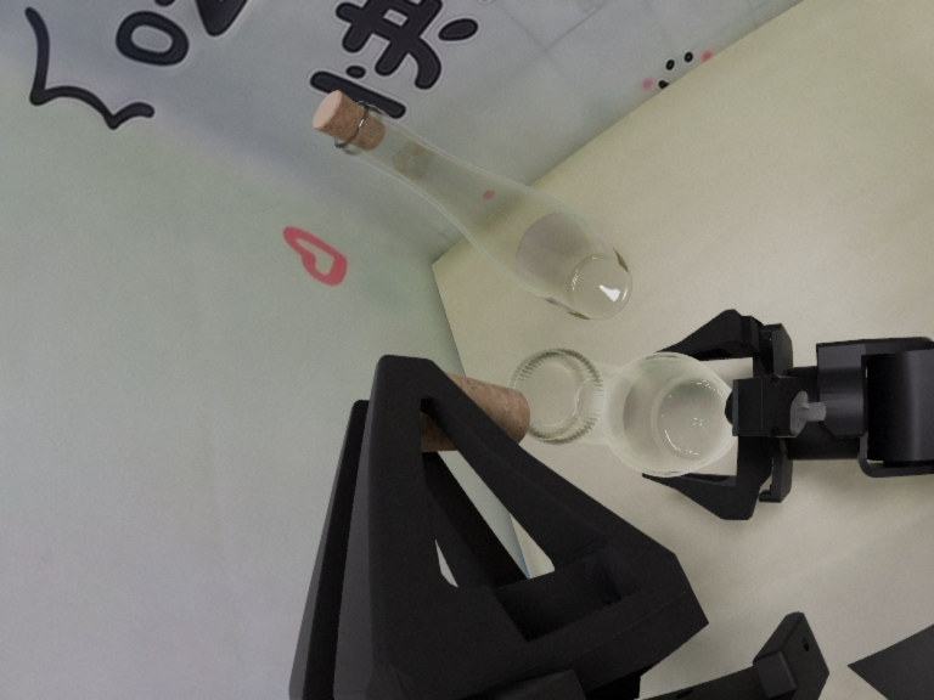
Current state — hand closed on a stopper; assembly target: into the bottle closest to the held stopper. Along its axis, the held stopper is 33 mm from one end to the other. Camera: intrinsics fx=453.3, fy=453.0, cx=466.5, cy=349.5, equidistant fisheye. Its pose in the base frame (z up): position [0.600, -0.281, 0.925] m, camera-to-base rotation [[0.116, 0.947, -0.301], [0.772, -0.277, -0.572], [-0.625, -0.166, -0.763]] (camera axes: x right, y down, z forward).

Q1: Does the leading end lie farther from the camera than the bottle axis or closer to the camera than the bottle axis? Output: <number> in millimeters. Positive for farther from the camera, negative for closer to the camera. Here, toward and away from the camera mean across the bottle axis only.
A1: 1.5

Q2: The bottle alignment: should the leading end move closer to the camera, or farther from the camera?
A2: closer

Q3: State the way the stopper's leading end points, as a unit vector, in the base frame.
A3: [0.11, 0.35, -0.93]

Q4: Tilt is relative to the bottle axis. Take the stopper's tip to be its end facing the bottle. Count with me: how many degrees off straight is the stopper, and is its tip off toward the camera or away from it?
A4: 21 degrees, toward the camera.

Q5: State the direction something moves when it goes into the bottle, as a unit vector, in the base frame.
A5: [0.00, 0.00, -1.00]

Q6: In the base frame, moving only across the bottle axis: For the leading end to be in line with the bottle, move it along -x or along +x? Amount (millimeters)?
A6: -x, 7.5 mm
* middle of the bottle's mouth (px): (541, 393)
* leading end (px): (513, 418)
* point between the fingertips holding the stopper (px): (389, 382)
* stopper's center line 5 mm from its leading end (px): (499, 417)
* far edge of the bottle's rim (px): (512, 390)
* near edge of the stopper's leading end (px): (531, 421)

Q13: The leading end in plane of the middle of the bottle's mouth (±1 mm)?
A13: no
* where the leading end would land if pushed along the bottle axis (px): (534, 420)
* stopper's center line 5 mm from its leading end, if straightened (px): (503, 418)
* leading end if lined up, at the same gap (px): (521, 390)
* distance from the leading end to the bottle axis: 8.5 mm
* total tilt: 21°
